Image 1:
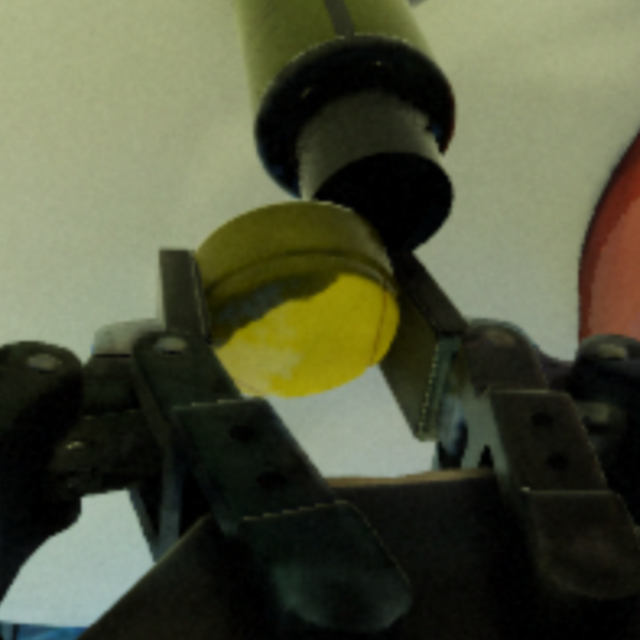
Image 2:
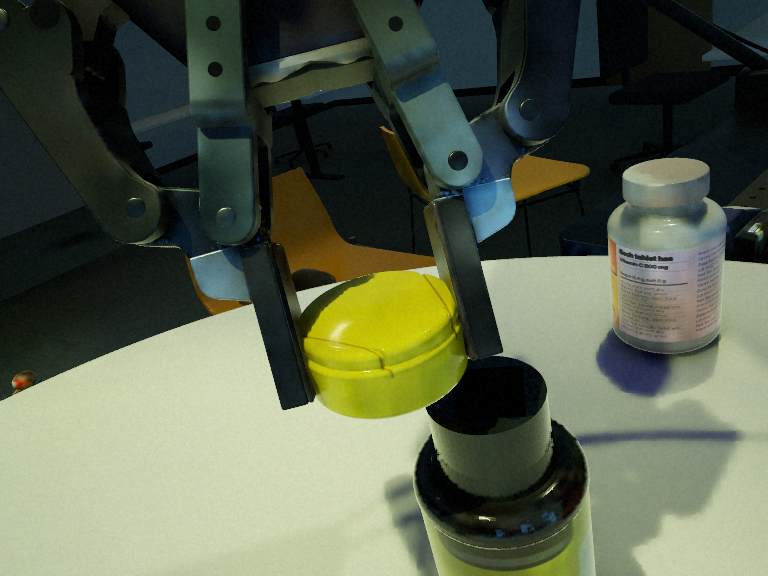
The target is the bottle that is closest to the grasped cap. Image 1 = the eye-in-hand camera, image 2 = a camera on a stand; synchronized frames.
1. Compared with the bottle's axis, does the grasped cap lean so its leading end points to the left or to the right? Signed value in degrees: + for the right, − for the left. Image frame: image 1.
-0.8
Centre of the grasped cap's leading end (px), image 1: (286, 273)
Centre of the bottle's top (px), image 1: (381, 209)
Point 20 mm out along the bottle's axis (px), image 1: (401, 279)
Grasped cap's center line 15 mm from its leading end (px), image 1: (296, 333)
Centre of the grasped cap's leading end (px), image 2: (388, 365)
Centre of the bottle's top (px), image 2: (483, 391)
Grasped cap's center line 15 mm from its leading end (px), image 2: (376, 315)
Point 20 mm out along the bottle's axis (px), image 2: (472, 329)
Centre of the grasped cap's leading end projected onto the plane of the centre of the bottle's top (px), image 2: (402, 417)
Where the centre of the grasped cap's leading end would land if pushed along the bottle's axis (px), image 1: (276, 213)

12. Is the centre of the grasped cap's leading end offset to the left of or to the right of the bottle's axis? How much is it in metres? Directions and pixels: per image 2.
Left, 0.0226 m

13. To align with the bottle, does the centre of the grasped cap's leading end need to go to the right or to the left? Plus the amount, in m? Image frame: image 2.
Right, 0.0226 m
